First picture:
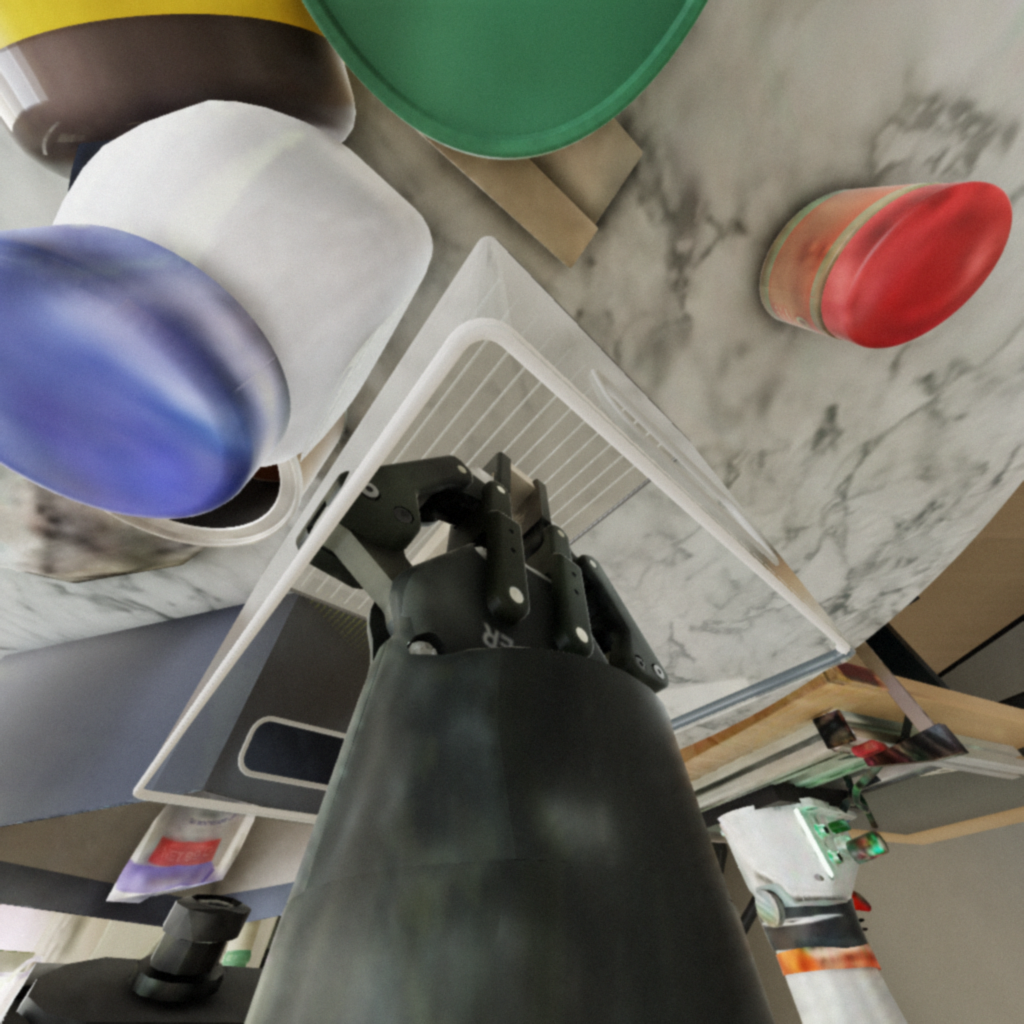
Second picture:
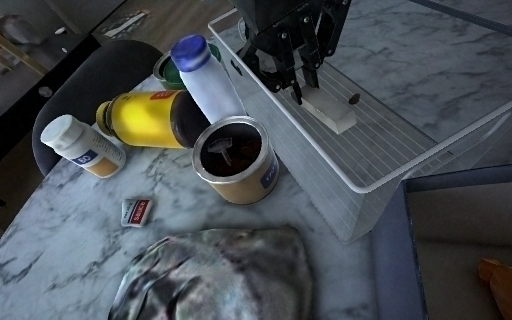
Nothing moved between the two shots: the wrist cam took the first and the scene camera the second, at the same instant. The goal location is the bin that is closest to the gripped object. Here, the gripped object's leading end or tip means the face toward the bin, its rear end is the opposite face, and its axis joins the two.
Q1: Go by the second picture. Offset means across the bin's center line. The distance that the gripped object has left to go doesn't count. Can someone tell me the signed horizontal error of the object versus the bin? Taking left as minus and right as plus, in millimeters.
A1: -5 mm
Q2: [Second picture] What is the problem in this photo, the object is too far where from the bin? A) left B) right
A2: A
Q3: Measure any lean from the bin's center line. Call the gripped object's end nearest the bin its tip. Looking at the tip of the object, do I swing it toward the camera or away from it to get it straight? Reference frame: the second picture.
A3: Away
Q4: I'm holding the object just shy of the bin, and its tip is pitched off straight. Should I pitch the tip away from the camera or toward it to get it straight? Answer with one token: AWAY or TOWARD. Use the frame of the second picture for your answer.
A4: AWAY
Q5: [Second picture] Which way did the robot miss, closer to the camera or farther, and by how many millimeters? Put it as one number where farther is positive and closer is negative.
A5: +8 mm
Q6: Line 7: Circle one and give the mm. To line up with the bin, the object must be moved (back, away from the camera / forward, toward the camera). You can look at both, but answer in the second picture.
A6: Forward, toward the camera, 8 mm
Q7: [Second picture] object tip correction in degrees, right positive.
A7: -12
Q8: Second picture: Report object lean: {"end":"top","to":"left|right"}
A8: {"end":"top","to":"left"}
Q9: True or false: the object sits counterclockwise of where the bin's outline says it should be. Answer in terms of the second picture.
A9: False.
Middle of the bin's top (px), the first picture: (453, 518)
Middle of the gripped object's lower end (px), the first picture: (462, 531)
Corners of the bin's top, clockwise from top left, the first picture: (485, 227), (697, 443), (439, 649), (258, 579)
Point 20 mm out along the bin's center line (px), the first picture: (451, 541)
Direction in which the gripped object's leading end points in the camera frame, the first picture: [-0.15, -0.41, 0.90]
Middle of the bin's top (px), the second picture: (327, 126)
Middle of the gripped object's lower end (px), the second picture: (323, 111)
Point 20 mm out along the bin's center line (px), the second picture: (327, 116)
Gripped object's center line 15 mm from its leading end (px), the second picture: (320, 101)
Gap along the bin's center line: 19 mm
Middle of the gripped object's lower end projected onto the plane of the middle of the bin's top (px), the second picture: (324, 121)
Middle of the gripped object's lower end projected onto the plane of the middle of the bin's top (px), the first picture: (464, 509)
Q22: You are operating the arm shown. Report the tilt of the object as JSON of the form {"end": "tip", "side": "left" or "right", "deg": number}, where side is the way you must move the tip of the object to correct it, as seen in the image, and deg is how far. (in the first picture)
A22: {"end": "tip", "side": "right", "deg": 4}
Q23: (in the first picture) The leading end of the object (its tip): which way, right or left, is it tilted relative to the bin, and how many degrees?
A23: Left, 4°
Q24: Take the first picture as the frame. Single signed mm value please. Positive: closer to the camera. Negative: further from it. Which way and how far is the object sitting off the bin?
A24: 8
